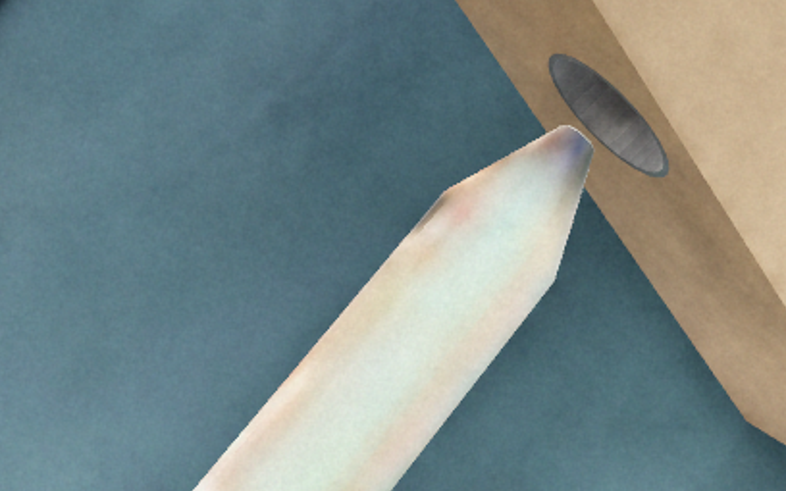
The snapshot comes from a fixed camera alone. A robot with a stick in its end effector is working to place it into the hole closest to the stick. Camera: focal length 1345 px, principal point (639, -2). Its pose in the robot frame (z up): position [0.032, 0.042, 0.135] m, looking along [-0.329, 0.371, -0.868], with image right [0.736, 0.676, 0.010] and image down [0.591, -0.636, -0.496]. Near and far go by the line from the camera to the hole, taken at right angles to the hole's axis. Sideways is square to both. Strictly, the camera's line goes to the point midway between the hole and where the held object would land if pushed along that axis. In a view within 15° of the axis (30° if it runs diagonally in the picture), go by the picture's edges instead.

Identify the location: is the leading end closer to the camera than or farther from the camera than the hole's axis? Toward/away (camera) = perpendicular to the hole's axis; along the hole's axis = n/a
closer

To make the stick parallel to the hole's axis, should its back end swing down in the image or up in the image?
up

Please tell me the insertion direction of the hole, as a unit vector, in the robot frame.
[0.00, 1.00, 0.00]

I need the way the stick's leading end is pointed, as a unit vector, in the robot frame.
[-0.10, 0.99, 0.06]

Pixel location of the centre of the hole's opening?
(607, 116)

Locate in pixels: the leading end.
(579, 136)

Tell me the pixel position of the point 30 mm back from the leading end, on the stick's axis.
(349, 421)

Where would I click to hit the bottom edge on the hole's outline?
(660, 170)

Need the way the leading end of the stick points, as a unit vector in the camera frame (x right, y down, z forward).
[0.60, -0.72, 0.35]

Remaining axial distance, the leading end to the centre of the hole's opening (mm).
4 mm

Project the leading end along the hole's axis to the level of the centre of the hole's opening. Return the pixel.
(610, 106)
